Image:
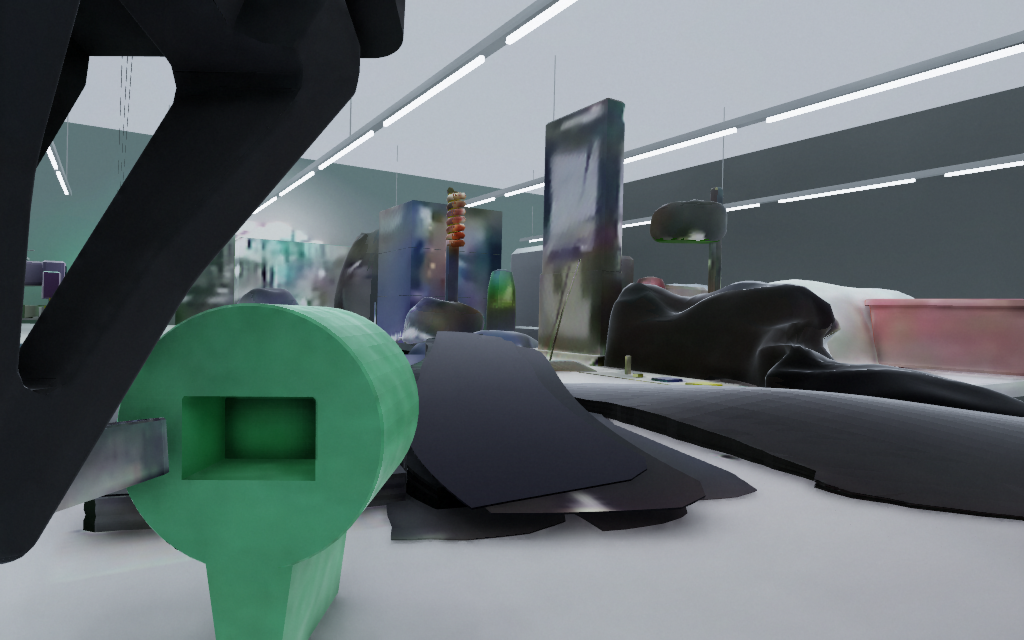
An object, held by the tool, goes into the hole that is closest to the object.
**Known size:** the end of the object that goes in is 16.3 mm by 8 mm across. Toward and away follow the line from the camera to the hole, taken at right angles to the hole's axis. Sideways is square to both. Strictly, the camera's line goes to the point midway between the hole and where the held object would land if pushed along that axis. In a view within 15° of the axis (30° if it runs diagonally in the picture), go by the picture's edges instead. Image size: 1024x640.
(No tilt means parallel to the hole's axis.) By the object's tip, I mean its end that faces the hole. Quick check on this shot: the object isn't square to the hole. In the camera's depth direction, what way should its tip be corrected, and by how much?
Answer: Toward the camera, 2.6°
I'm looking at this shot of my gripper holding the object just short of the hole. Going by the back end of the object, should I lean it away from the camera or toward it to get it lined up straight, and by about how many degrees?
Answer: Away from the camera, 2.6°
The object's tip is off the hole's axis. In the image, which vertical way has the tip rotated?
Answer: Down
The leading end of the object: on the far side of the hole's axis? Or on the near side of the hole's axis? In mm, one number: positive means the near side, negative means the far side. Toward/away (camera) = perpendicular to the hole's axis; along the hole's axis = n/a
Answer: -12.6
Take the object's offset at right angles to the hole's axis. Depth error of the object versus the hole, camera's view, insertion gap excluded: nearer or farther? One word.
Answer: farther
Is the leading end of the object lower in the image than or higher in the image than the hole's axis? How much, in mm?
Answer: Higher, 5.3 mm
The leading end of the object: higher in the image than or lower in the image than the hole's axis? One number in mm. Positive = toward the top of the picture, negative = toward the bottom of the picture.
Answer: 5.3
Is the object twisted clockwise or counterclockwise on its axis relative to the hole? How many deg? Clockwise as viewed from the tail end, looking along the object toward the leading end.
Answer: Counterclockwise, 6.4 degrees
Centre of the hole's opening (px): [248, 438]
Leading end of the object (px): [138, 445]
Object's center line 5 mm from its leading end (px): [118, 450]
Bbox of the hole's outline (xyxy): [181, 396, 315, 480]
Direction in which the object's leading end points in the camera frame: [-0.01, 0.08, 1.00]
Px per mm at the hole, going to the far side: 6.0
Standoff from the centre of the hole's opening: 7.6 mm
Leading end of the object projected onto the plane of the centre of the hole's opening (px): [166, 436]
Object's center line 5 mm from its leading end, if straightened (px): [117, 453]
